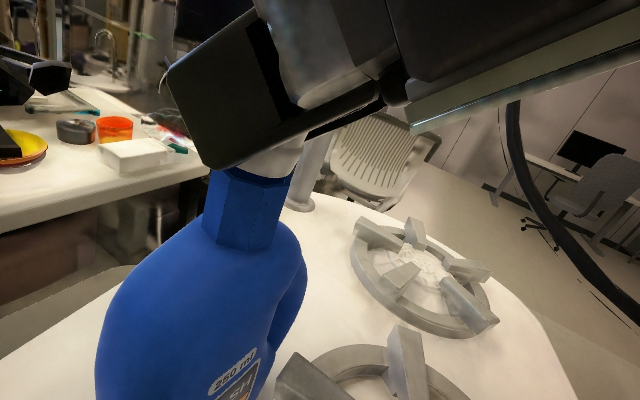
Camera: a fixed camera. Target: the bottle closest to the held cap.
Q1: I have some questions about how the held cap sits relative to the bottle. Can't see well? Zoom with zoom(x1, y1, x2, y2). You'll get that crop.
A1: zoom(160, 80, 340, 260)
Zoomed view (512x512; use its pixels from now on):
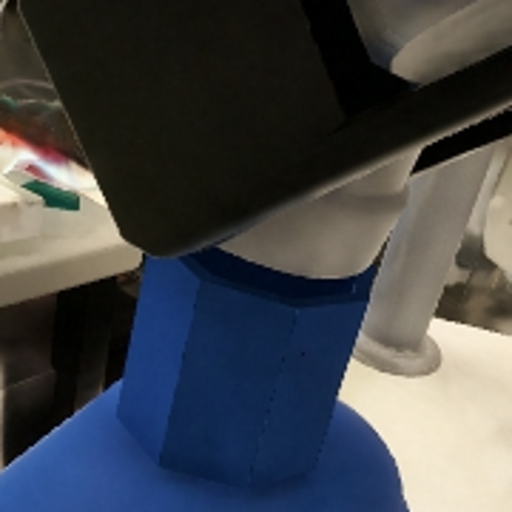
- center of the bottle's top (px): (271, 251)
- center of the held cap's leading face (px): (247, 192)
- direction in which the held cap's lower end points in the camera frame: [-0.52, 0.75, 0.41]
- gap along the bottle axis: 3.4 mm
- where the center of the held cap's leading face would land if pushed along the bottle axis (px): (239, 226)
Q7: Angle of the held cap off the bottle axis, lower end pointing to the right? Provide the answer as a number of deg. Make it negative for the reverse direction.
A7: -12
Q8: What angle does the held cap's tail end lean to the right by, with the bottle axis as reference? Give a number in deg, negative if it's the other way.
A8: 12
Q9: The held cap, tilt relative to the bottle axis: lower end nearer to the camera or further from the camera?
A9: further
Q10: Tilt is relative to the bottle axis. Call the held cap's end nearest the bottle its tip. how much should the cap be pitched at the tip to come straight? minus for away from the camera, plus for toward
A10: +3°
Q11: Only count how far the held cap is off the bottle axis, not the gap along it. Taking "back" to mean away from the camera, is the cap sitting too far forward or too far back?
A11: too far back
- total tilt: 12 degrees
